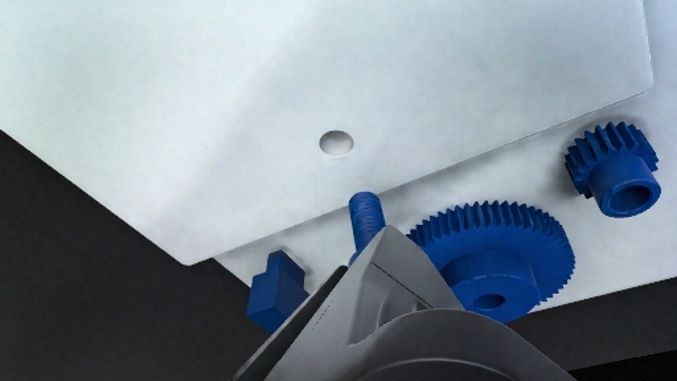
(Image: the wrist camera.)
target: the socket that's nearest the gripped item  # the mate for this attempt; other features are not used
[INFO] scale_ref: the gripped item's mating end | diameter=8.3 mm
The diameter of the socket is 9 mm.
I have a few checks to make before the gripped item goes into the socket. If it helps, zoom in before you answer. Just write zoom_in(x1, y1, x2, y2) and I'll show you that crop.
zoom_in(270, 110, 430, 270)
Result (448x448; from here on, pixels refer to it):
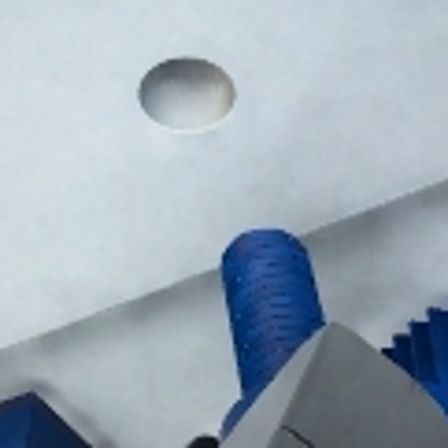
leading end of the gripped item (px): [264, 261]
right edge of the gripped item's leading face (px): [309, 258]
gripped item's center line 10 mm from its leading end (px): [279, 337]
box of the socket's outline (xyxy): [139, 59, 233, 131]
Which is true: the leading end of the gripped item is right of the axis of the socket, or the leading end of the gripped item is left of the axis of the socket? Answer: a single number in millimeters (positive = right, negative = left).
+7.4
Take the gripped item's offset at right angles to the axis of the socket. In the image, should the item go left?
Yes
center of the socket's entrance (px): [186, 96]
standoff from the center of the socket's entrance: 13.3 mm
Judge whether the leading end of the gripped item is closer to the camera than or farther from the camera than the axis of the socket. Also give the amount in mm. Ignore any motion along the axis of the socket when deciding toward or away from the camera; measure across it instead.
8.7 mm farther
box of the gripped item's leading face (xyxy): [220, 227, 309, 294]
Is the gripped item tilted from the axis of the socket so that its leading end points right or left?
left
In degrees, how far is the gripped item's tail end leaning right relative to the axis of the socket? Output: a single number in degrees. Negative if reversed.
+6
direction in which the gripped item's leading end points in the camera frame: [-0.09, -0.64, 0.76]
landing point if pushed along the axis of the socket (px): [262, 163]
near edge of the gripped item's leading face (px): [265, 226]
